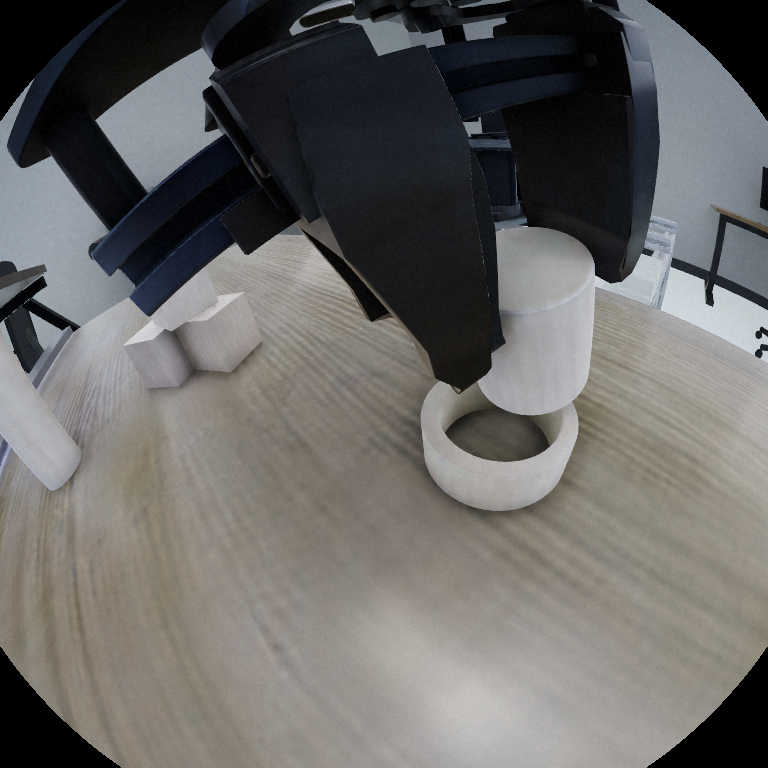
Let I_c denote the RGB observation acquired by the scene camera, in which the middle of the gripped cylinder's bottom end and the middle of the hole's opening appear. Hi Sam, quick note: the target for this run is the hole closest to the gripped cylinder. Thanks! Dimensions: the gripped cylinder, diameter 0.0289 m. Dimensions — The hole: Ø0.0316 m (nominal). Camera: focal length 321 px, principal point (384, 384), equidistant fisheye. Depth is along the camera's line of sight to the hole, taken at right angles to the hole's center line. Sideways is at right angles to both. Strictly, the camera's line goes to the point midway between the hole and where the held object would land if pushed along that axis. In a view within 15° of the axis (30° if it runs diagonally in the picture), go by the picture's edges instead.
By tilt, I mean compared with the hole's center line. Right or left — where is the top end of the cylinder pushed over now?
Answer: It is pushed over to the left.
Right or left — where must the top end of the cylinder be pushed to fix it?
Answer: It must be pushed to the right.
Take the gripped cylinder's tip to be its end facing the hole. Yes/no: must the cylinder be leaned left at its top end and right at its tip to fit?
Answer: no
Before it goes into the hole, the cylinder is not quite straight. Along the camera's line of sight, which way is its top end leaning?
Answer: Toward the camera
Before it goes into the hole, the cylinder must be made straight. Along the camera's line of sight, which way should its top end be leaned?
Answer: Away from the camera
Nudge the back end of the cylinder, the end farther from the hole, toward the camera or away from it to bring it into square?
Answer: Away from it
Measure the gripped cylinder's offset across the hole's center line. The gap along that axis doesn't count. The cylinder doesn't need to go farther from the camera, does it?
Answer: No, it doesn't.
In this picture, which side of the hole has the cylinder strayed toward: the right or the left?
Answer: It has strayed toward the right.
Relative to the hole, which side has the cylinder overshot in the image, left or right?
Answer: Right
